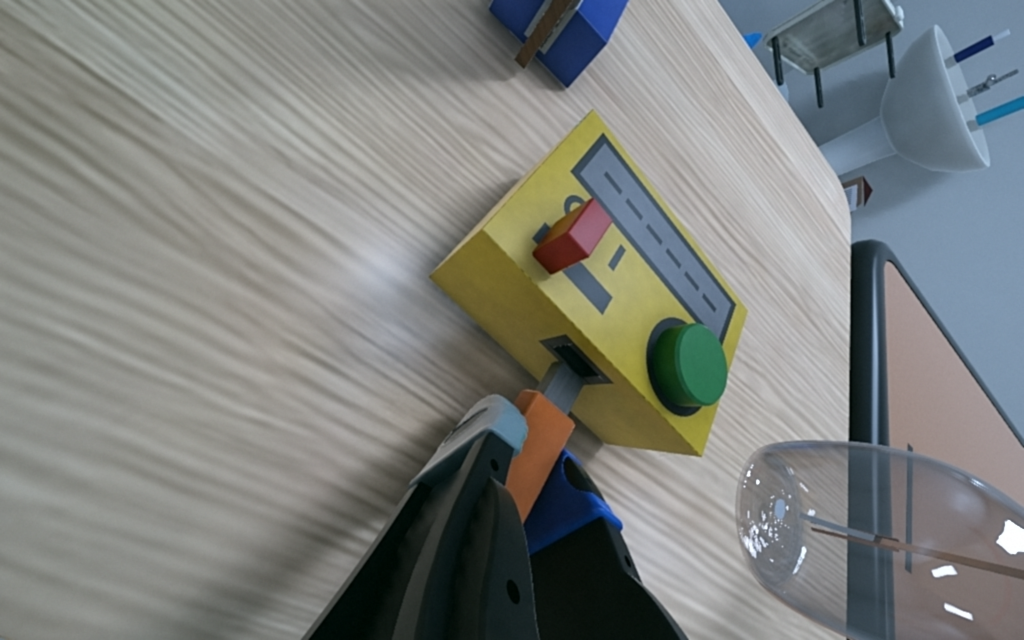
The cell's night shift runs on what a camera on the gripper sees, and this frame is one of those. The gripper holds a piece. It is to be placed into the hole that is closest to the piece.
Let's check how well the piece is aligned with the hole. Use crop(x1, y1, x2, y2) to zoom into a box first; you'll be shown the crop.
crop(440, 340, 660, 560)
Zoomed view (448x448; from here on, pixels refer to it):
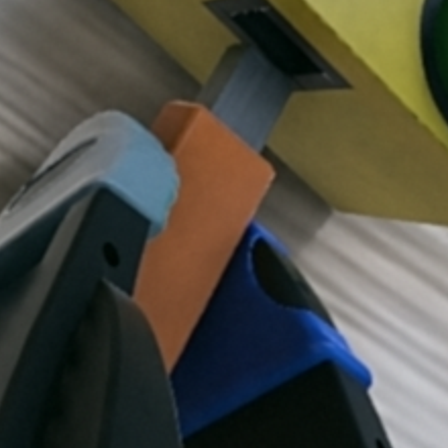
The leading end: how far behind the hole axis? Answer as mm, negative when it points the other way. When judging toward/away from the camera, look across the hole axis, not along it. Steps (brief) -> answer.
Leading end at (264, 62), hole at (275, 43)
Gap along the axis ≈ 0.9 mm
Pushed straight in, it lands at (266, 58)
Its miss has a component of 17.1 px away from the viewer
Scale that way ≈ 2.75 px/mm
Offset = 17.1 / 2.75 = 6.2 mm
Answer: +6.2
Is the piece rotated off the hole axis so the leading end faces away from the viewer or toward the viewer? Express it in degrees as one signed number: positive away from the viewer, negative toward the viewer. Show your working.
If it were straight, the piece would be seen about 64° from end-on
It's seen about 70° from end-on
Its back end leans 70 - 64 = 6° away from the viewer, so its leading end points toward the viewer
Answer: -6
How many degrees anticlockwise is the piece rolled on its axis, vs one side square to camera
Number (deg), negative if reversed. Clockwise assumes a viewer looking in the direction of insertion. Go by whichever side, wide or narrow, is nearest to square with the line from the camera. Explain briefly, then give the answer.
Across its leading end, its midline runs from (240, 40) to (286, 83)
Square to the camera, that would run from (231, 43) to (297, 81)
So it's rolled about 35° clockwise
Answer: -35
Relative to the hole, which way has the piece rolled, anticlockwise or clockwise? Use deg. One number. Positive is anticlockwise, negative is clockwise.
-4
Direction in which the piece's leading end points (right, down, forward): [0.52, -0.76, 0.38]
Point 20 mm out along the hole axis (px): (216, 146)
